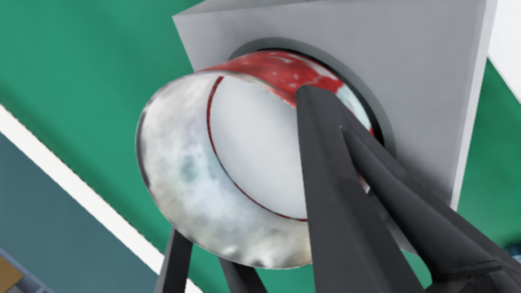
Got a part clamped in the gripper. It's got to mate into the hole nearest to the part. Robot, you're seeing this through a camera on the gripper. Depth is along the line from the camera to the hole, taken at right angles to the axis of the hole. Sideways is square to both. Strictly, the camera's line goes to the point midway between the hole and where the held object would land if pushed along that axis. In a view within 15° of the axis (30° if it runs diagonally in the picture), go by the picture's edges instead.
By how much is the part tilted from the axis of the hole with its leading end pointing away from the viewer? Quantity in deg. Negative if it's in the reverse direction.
+15
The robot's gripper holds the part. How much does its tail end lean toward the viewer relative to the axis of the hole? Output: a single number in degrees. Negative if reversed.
+15
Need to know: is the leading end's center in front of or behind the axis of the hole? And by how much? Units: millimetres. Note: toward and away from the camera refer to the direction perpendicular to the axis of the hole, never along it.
In front, 1 mm
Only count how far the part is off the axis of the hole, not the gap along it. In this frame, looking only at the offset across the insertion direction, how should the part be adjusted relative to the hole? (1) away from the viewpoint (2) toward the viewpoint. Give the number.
1
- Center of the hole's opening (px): [294, 131]
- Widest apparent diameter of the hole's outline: 182 px
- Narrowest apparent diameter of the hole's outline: 118 px
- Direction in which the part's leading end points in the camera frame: [0.52, -0.42, 0.74]
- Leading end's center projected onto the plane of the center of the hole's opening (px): [294, 128]
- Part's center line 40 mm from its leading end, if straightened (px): [222, 205]
